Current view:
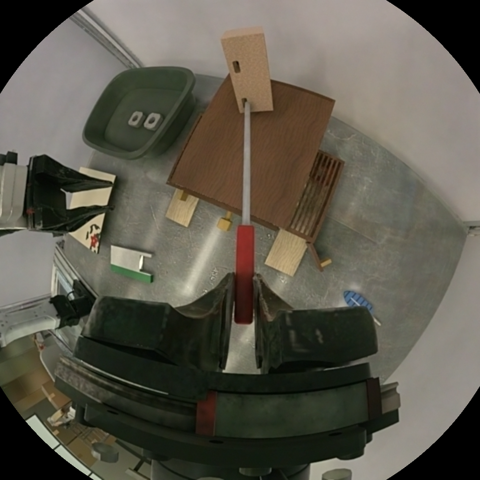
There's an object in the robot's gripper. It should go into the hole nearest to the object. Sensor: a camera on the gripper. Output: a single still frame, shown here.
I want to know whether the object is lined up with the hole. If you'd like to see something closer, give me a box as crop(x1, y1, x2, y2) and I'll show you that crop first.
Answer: crop(200, 50, 300, 150)
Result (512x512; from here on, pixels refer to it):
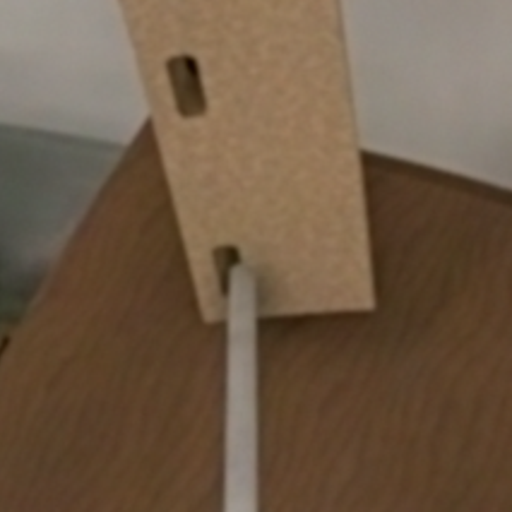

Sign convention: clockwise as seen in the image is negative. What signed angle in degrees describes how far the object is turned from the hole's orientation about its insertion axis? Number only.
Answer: -9

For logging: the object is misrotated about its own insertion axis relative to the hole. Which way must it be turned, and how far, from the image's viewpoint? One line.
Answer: counterclockwise 9 degrees

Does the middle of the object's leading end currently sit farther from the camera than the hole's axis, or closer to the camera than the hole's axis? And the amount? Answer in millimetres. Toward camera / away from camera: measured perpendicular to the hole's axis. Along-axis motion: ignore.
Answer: farther, 2.0 mm

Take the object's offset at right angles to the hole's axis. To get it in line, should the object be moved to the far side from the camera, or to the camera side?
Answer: To the camera side, 2.0 mm.

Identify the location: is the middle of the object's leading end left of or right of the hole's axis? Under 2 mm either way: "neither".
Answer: right

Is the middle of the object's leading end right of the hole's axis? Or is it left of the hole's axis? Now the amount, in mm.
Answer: right, 3.5 mm

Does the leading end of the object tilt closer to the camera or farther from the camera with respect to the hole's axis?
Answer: closer

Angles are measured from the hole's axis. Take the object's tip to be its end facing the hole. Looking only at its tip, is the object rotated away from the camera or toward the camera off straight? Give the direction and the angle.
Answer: Toward the camera, 2°

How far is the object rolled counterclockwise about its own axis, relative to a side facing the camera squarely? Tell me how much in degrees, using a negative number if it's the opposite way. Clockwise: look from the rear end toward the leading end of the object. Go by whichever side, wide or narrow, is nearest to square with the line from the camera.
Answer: 1

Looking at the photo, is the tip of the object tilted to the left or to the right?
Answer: To the left.
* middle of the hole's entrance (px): [229, 271]
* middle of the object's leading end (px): [242, 288]
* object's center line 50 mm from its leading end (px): [241, 412]
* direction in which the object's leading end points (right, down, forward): [0.03, -0.96, 0.27]
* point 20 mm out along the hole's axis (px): [226, 312]
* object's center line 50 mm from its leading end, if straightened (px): [235, 407]
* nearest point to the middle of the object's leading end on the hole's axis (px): [228, 281]
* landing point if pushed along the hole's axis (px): [243, 278]
